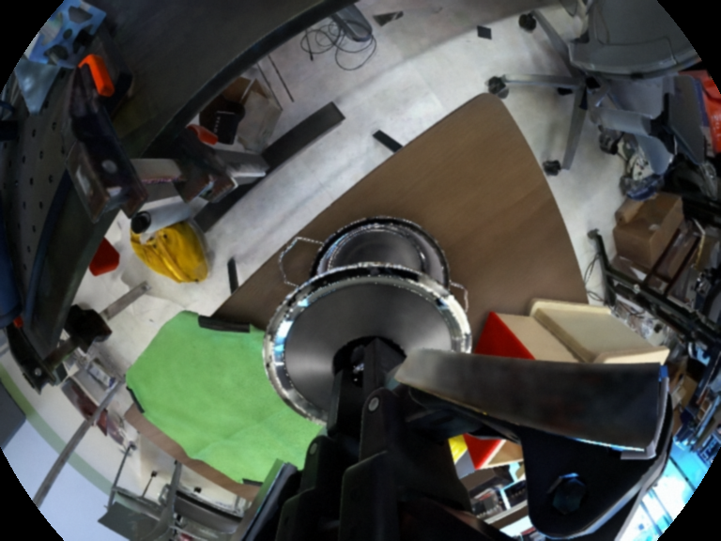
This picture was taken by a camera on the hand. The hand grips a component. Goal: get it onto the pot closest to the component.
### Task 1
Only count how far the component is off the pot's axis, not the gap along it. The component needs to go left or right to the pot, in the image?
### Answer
Right
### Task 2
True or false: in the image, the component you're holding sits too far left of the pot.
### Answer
True
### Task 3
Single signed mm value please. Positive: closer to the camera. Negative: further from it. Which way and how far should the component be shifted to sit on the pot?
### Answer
4
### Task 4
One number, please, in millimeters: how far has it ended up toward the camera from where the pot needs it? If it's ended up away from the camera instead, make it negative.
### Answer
-4 mm
